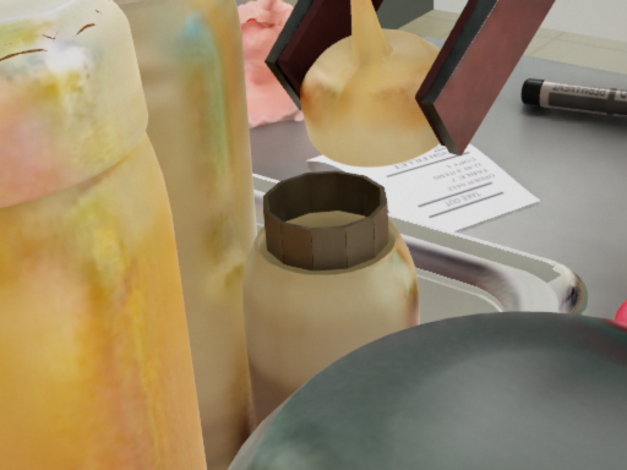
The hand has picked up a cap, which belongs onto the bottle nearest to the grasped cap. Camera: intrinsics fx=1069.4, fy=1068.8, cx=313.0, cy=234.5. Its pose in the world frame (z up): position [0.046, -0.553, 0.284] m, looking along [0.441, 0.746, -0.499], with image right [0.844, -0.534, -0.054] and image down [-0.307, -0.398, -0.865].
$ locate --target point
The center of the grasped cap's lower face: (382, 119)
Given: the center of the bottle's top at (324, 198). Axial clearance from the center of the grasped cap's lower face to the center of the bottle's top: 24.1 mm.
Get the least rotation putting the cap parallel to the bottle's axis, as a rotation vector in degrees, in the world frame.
[-7, 14, 0]

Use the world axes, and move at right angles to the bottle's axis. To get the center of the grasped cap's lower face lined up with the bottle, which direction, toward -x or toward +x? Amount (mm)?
-x, 14.4 mm

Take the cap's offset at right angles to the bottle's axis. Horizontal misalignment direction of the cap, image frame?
right

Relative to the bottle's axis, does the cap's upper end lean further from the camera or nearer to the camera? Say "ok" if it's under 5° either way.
Nearer

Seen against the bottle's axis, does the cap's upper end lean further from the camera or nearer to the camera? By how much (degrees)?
Nearer, 13°

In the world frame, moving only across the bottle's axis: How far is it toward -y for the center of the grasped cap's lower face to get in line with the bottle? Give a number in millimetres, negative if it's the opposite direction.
-9.6

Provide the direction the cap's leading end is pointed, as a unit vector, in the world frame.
[0.24, 0.11, -0.97]

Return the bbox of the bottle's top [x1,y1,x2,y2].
[264, 171, 386, 229]

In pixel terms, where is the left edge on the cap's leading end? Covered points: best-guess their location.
(307, 131)

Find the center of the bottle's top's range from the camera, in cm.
30.9 cm

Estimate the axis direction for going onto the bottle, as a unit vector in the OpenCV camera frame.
[0.05, 0.86, 0.50]

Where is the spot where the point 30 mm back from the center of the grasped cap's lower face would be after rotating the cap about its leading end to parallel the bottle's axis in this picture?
(380, 15)

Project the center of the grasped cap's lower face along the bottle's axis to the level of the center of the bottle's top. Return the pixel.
(384, 196)

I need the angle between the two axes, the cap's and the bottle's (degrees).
15°
